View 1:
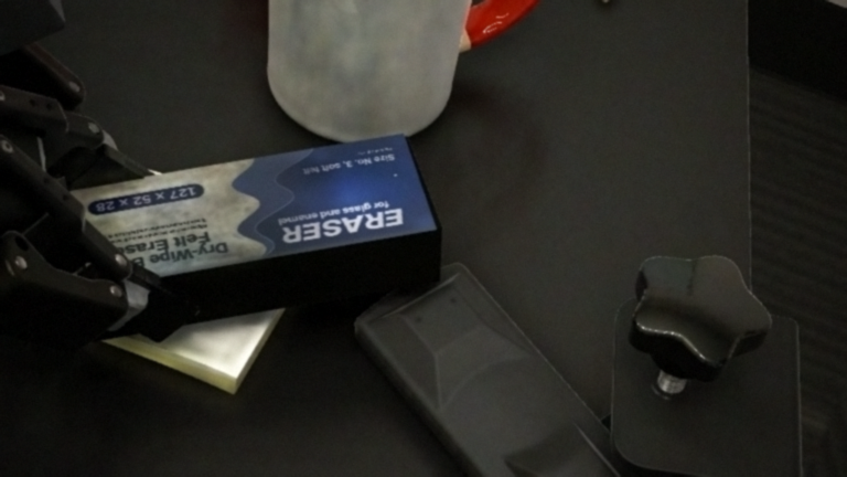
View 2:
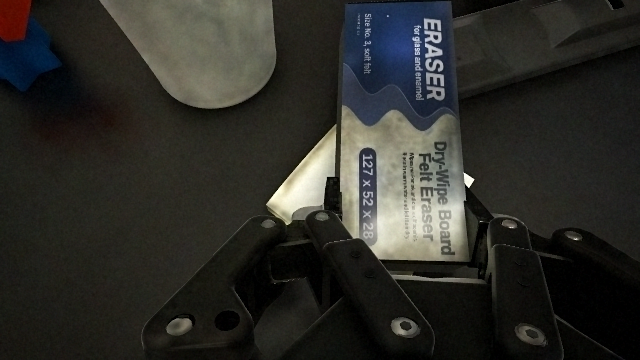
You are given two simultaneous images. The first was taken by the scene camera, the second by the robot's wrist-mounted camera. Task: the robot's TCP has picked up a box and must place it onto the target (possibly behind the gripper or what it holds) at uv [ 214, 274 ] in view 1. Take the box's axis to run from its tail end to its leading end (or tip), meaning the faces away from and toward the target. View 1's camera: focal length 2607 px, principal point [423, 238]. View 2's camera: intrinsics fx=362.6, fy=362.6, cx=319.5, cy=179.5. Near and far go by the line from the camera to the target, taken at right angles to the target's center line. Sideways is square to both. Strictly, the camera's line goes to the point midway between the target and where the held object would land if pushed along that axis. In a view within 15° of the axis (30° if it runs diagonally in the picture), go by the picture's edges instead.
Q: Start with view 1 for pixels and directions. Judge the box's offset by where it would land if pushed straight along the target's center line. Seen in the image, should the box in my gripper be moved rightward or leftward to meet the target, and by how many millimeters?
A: Leftward, 13.9 mm

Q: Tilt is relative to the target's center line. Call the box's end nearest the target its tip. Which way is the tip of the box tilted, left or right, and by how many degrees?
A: Right, 6 degrees

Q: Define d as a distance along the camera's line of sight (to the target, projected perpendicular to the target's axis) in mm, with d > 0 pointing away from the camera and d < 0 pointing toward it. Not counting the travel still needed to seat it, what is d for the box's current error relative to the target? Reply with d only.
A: 1.2

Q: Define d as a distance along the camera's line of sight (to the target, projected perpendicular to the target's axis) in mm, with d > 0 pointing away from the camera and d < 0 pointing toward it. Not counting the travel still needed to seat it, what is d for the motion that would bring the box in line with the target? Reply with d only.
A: -1.2

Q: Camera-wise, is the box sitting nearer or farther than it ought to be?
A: farther

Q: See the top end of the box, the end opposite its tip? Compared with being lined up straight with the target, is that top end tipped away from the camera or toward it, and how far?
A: Away from the camera, 3 degrees.

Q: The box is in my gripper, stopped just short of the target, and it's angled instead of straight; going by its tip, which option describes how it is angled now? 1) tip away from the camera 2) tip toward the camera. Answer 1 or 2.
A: 2
